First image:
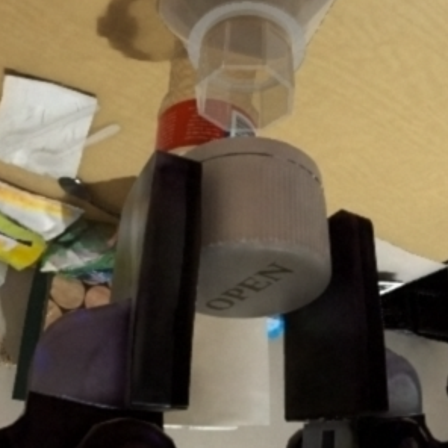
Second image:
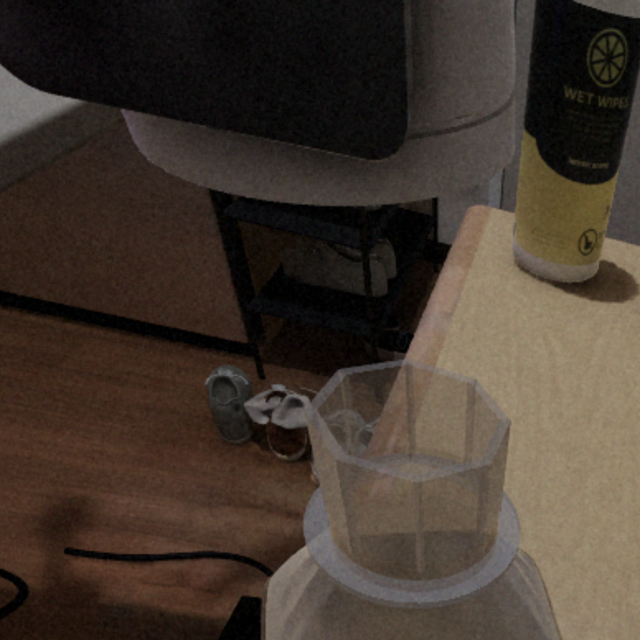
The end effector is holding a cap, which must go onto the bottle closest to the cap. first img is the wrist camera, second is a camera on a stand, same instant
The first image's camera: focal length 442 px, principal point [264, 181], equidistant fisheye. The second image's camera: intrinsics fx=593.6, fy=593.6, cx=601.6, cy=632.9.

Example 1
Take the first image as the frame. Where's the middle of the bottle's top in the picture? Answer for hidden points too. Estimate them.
[245, 101]

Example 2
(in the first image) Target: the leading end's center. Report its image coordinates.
[243, 191]

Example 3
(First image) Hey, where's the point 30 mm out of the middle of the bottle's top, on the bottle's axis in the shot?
[242, 206]

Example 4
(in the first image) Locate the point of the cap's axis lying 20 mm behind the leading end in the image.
[246, 283]

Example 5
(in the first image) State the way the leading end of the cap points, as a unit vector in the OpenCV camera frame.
[-0.06, -0.78, 0.63]

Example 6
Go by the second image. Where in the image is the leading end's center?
[337, 133]

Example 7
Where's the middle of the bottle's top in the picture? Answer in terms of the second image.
[412, 414]

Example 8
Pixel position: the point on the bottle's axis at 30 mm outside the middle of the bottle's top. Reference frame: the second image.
[400, 133]

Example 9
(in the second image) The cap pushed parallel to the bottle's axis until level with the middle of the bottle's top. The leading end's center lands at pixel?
[369, 422]

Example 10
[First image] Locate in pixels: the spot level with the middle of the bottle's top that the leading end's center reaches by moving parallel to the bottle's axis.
[246, 84]

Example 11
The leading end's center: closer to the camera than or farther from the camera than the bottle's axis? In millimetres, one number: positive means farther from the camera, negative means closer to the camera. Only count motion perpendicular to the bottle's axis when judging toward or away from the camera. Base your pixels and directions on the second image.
-2

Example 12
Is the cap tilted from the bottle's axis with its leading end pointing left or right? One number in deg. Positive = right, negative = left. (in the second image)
6

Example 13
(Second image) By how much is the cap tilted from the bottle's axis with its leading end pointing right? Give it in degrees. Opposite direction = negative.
6

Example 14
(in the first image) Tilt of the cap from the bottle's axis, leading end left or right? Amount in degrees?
left, 2°

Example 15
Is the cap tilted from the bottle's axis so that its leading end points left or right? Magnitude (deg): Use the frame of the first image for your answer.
left, 2°
